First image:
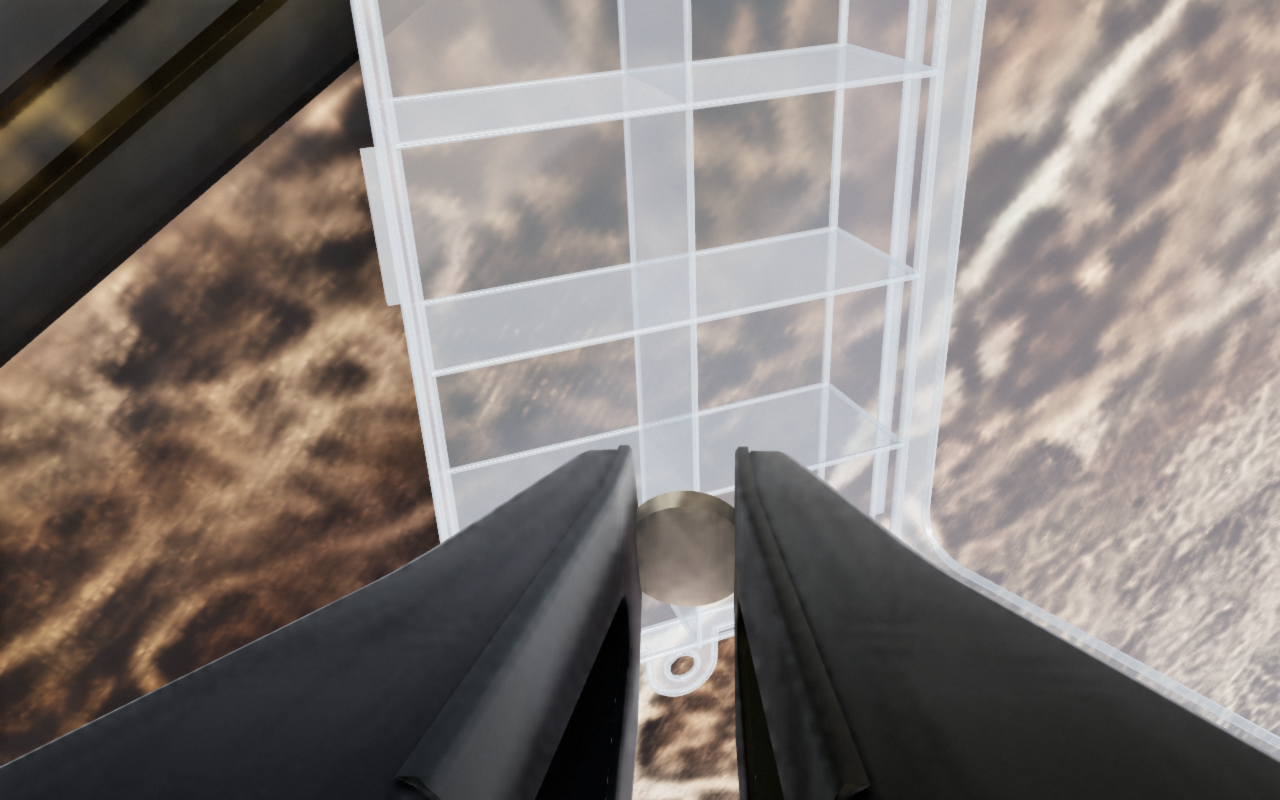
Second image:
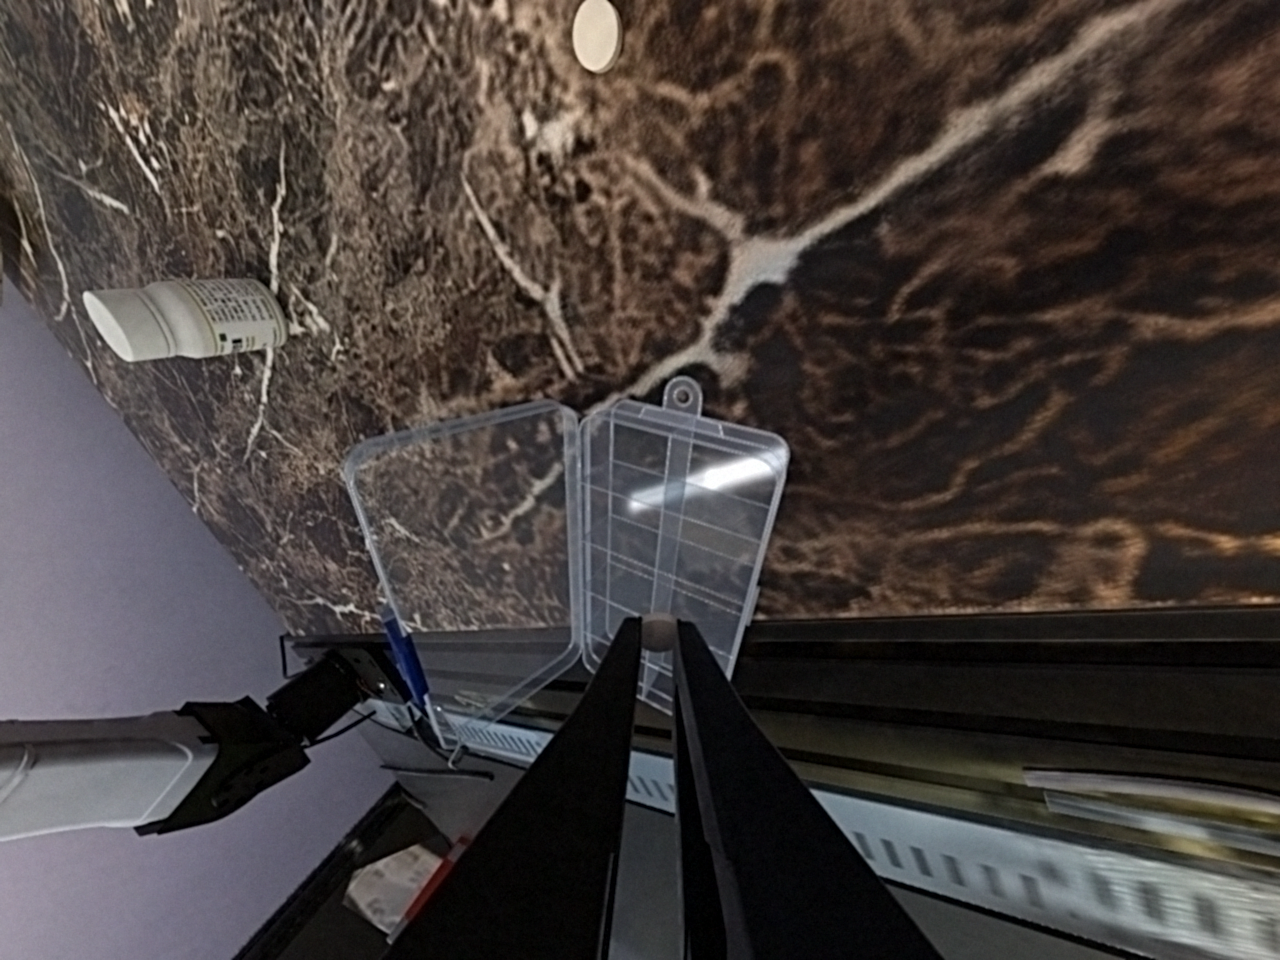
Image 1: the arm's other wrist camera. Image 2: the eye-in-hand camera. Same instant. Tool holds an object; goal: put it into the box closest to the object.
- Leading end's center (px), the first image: (687, 533)
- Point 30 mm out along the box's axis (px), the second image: (656, 686)
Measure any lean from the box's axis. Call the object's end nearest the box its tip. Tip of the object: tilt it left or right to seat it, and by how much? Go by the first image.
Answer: Left by 26°
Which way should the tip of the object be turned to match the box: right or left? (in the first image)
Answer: Left
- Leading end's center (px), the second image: (658, 625)
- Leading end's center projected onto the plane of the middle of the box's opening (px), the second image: (694, 564)
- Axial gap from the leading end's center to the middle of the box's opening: 27 mm
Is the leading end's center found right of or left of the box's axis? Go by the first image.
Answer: Right
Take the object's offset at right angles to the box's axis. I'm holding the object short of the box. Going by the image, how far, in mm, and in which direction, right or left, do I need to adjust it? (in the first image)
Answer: 4 mm, left
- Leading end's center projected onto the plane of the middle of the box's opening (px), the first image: (595, 407)
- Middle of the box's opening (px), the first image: (559, 242)
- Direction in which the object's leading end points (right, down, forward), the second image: [0.02, -0.46, 0.89]
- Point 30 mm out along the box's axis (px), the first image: (665, 353)
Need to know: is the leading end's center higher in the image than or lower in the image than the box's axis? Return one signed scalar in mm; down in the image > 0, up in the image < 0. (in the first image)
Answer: 21
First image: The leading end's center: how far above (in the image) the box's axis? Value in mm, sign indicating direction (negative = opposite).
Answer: -21
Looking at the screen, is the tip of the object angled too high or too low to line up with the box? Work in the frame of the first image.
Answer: Too high
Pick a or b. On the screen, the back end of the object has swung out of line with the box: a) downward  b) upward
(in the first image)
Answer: a
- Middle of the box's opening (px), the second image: (694, 613)
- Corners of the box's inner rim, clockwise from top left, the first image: (400, 149), (685, 110), (690, 318), (435, 370)
